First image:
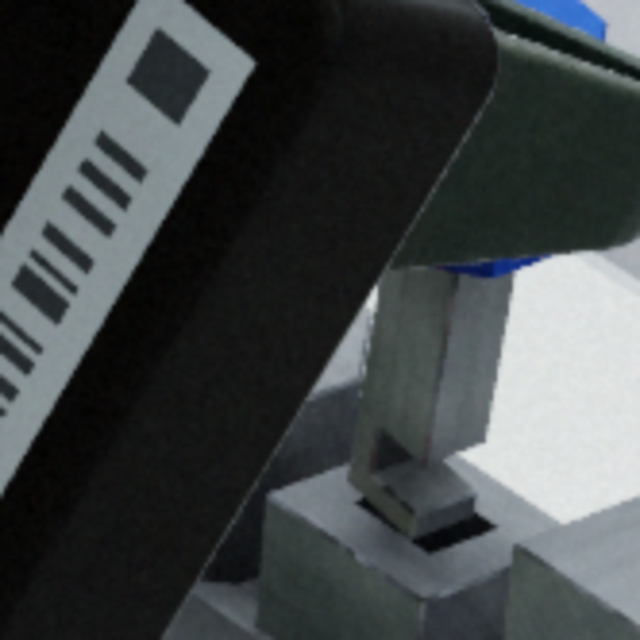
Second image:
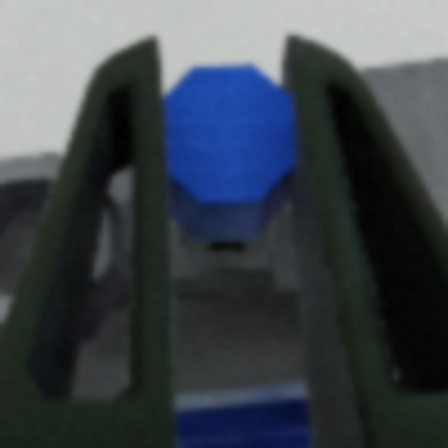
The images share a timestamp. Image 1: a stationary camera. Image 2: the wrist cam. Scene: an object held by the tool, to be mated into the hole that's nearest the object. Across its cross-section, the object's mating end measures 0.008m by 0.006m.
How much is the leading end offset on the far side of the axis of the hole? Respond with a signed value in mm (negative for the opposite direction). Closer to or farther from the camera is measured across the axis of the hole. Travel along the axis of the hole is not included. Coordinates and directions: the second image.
-3.4
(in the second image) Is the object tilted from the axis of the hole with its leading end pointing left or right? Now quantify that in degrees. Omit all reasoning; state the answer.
left, 7°
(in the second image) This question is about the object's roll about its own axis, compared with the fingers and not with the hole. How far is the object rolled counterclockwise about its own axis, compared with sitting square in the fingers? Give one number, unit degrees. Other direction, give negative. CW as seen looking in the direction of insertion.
1
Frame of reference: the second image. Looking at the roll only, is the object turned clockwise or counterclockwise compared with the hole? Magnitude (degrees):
clockwise, 2°
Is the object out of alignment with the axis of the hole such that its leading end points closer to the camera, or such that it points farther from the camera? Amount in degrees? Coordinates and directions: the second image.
farther, 4°
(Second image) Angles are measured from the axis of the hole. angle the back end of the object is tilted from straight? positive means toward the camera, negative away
+4°
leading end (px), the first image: (409, 500)
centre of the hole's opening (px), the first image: (425, 515)
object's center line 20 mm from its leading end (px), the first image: (446, 280)
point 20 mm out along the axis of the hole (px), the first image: (447, 277)
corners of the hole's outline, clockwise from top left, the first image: (352, 502), (422, 476), (500, 528), (430, 555)
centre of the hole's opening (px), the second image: (207, 221)
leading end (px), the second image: (216, 234)
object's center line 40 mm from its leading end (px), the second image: (226, 139)
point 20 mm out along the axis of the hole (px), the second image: (189, 176)
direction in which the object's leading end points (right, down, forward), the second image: [0.08, 0.35, 0.93]
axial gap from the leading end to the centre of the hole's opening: 3.1 mm
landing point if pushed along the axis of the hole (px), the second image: (218, 240)
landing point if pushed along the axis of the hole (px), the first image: (406, 536)
